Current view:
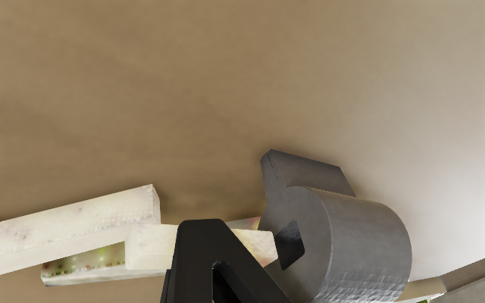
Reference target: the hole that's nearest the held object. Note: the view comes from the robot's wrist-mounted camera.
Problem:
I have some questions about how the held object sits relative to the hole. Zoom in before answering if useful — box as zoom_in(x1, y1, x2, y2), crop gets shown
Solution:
zoom_in(220, 173, 350, 303)
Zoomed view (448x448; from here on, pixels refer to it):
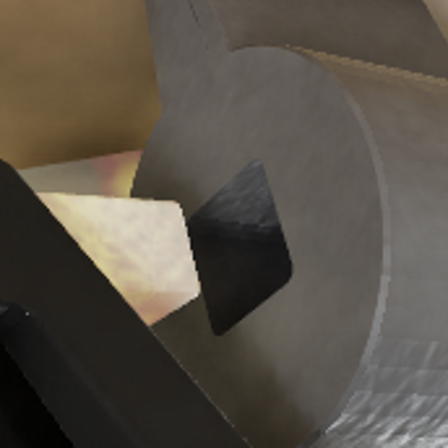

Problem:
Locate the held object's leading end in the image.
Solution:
(170, 264)

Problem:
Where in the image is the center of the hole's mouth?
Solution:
(237, 247)

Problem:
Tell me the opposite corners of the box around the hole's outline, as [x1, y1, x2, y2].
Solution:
[183, 154, 297, 340]

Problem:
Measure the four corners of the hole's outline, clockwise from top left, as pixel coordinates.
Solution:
(183, 219), (259, 154), (297, 279), (214, 340)

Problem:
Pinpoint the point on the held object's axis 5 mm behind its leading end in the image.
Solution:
(127, 263)

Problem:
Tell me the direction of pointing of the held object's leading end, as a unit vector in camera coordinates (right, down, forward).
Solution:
[0.86, 0.14, 0.49]

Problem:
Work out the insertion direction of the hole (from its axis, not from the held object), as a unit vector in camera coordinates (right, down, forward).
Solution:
[0.84, 0.21, 0.51]

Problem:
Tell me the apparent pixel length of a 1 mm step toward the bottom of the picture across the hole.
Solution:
10.3

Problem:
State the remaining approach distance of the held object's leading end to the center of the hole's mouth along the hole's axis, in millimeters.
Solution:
7 mm

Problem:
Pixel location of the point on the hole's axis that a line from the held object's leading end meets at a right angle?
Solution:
(180, 240)

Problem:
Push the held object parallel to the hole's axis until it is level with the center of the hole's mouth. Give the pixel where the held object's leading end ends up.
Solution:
(227, 270)

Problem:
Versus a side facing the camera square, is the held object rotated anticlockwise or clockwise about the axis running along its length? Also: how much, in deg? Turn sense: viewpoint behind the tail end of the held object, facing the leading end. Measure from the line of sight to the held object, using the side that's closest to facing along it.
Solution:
anticlockwise, 24°

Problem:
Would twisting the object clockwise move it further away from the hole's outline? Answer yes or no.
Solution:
Yes

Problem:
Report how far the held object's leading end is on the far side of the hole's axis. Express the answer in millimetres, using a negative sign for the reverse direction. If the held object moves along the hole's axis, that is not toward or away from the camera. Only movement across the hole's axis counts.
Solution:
1
